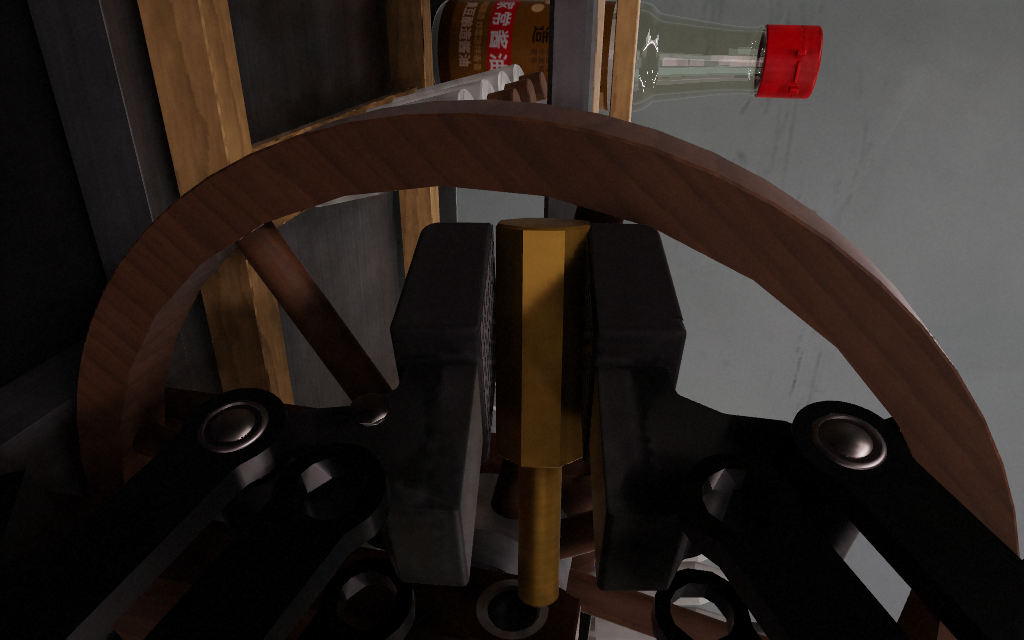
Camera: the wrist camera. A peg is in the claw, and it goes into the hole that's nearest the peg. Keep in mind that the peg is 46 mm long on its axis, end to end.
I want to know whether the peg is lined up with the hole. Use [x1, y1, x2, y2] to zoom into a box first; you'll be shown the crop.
[370, 260, 750, 640]
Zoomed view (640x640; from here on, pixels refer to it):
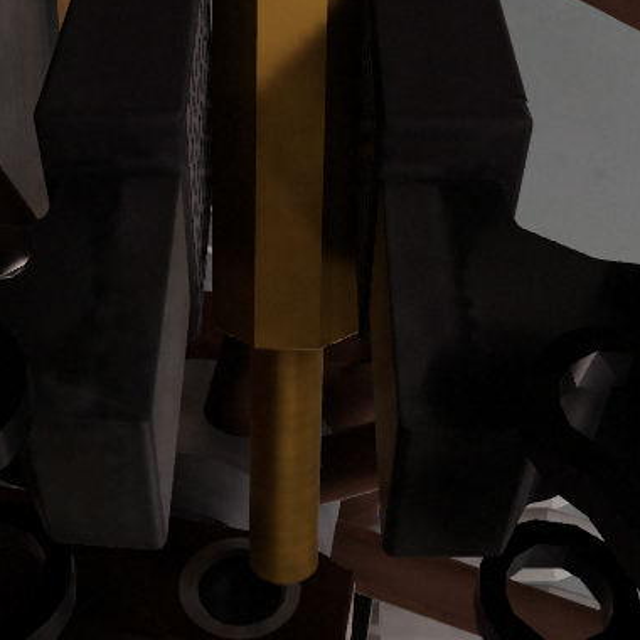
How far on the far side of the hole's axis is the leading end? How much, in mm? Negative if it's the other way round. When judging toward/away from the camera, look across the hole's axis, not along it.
-0.3
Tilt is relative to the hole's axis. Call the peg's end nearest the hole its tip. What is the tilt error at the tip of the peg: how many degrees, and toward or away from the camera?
12° toward the camera
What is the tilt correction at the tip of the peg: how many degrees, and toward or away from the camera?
12° away from the camera
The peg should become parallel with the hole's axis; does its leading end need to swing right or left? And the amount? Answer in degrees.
1° right
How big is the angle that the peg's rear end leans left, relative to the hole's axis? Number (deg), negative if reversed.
-1
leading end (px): (283,571)
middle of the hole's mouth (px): (239,587)
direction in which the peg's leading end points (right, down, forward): [0.00, 0.97, 0.25]
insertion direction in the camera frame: [0.02, 0.90, 0.44]
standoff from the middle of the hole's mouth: 1.9 mm
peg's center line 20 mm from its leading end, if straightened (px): (281,351)
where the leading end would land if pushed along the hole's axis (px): (283,590)
